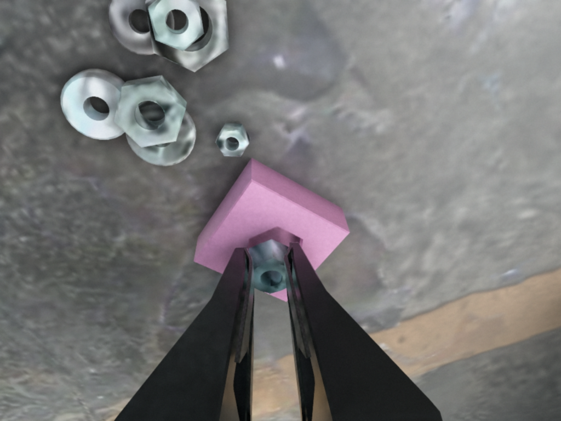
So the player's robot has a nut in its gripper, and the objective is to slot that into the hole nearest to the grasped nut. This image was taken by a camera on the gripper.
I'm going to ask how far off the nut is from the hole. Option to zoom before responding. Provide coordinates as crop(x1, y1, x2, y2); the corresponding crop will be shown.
crop(210, 180, 340, 310)
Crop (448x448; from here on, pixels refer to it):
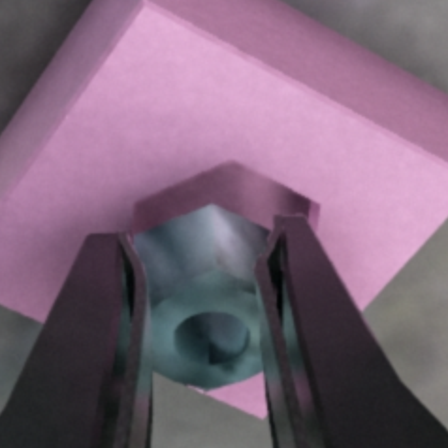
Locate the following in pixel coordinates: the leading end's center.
(207, 262)
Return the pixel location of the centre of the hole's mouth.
(223, 246)
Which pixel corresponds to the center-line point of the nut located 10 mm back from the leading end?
(211, 331)
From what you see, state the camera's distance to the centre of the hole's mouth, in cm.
15.6 cm
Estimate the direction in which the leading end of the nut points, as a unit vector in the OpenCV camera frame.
[-0.06, -0.62, 0.78]
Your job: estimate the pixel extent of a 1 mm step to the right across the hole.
9.1
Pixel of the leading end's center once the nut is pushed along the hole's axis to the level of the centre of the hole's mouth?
(206, 246)
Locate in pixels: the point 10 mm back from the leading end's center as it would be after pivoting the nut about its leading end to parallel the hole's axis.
(210, 325)
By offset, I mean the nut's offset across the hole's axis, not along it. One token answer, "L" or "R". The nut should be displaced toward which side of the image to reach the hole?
R
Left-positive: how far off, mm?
1.9 mm
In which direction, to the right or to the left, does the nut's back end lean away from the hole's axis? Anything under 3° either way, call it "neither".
neither
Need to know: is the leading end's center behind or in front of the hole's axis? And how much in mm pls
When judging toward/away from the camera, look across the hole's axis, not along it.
0.1 mm in front
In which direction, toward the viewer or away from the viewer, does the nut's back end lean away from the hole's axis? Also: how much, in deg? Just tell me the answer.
5° away
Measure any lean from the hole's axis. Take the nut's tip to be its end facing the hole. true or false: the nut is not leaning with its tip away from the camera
true
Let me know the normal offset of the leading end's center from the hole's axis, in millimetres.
1.9
